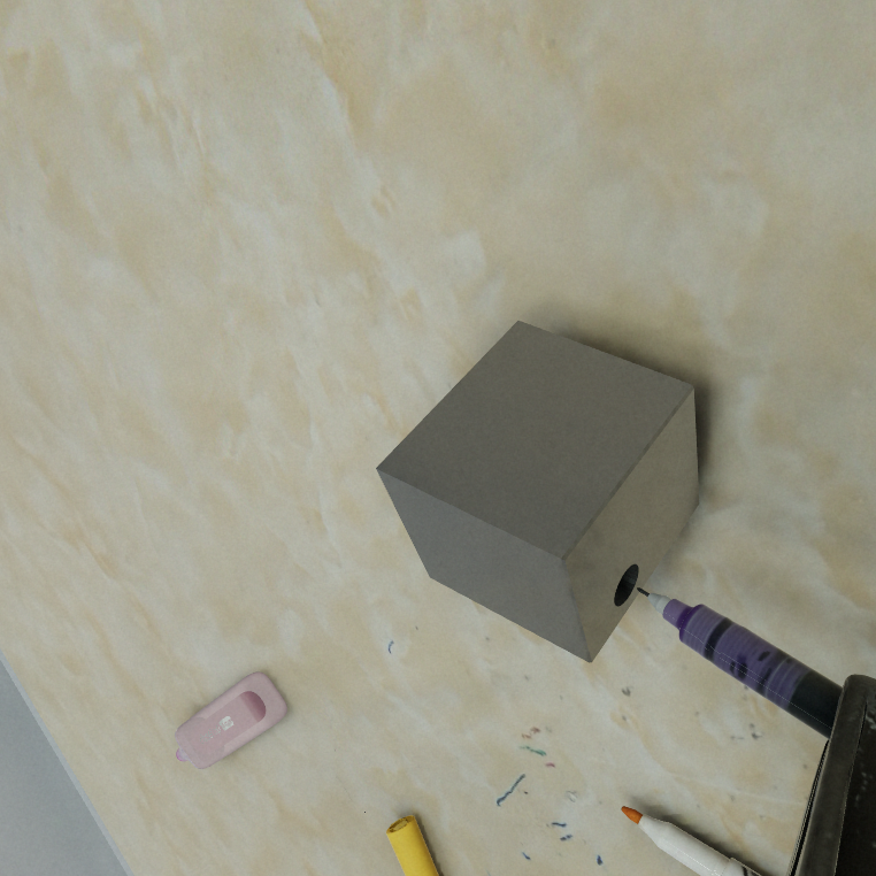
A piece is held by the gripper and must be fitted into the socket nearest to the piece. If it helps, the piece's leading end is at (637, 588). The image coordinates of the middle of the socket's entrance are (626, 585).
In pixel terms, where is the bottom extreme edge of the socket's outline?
(616, 606)
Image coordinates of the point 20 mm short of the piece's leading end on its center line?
(711, 634)
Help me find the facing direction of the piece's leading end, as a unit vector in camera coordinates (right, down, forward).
[-0.77, -0.41, 0.49]
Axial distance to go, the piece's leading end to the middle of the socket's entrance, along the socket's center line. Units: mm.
5.5 mm
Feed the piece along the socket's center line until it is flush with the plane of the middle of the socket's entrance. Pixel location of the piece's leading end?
(615, 577)
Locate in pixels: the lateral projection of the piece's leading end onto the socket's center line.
(647, 595)
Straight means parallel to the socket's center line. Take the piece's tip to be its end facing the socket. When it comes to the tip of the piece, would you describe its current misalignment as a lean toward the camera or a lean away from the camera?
Away
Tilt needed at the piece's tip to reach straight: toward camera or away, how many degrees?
Toward, 6°
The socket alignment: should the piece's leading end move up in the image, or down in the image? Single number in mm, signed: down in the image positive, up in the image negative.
0.4
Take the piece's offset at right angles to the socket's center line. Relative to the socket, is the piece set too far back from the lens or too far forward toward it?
Too far forward toward the lens, 8.4 mm.
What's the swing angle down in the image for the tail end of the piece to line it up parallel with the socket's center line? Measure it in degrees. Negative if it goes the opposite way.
-6
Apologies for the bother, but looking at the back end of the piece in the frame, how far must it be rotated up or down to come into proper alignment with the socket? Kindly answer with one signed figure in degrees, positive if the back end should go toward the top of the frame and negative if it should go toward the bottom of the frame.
+6°
